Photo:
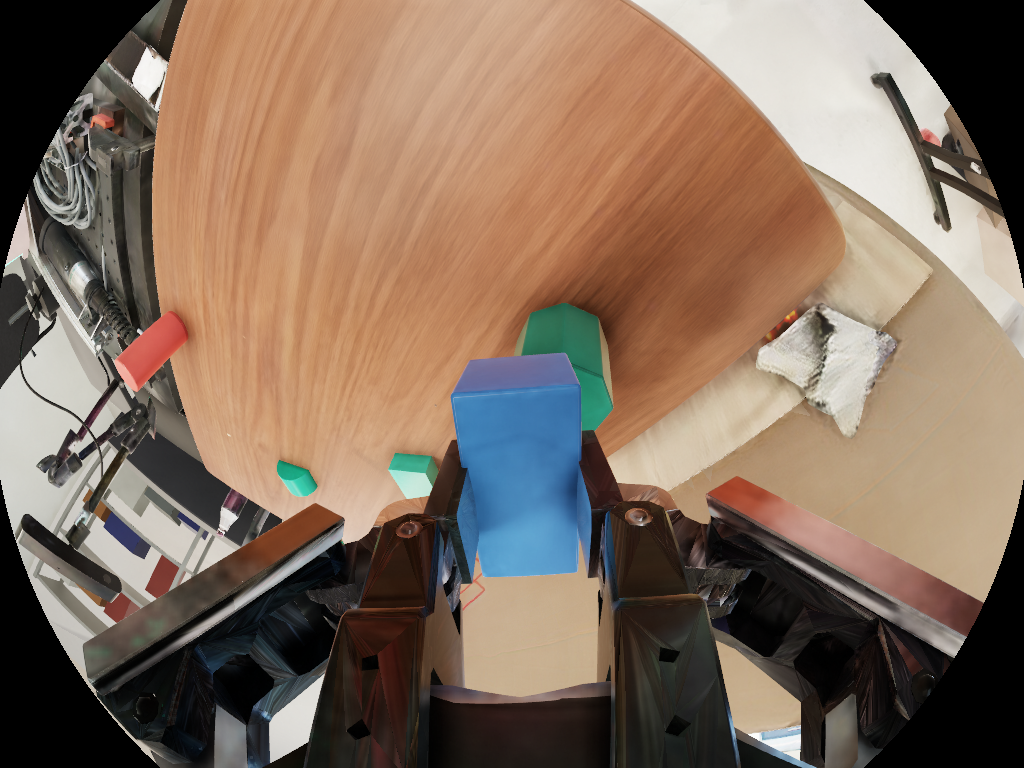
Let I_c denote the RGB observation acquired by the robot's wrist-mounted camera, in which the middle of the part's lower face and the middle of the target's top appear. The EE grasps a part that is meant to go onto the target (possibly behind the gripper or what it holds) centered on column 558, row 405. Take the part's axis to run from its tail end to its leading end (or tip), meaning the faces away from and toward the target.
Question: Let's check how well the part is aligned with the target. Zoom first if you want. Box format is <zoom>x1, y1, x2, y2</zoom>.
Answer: <zoom>410, 260, 670, 520</zoom>
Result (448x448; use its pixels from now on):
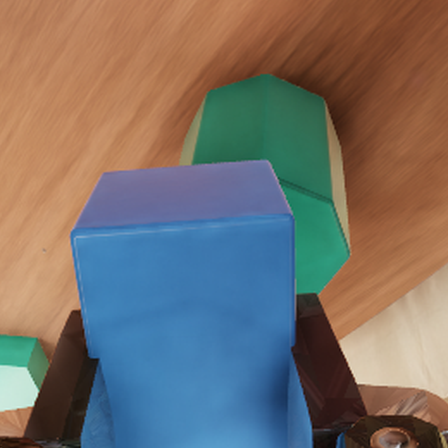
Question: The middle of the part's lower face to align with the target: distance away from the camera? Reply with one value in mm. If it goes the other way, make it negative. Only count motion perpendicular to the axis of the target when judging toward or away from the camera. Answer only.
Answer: -0.7
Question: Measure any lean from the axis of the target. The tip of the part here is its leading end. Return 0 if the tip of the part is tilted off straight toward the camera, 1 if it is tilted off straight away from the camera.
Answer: 1
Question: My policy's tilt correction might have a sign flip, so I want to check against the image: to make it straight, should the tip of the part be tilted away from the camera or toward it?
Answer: The tip should be tilted toward the camera.
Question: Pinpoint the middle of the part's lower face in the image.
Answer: [197, 319]
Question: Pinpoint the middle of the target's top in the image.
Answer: [255, 250]
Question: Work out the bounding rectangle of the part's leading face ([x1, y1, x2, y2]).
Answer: [100, 158, 275, 445]
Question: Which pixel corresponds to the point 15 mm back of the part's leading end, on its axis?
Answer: [197, 362]
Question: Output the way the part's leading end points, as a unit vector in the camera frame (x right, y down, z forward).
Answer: [0.03, -0.32, 0.95]
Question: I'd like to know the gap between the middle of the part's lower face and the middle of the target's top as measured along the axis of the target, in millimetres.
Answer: 19.3
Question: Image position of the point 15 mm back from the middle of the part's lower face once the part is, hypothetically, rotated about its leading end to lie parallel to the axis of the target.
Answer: [185, 386]
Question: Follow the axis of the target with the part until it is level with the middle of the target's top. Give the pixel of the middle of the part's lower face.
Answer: [208, 247]
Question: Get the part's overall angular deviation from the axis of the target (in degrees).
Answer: 24
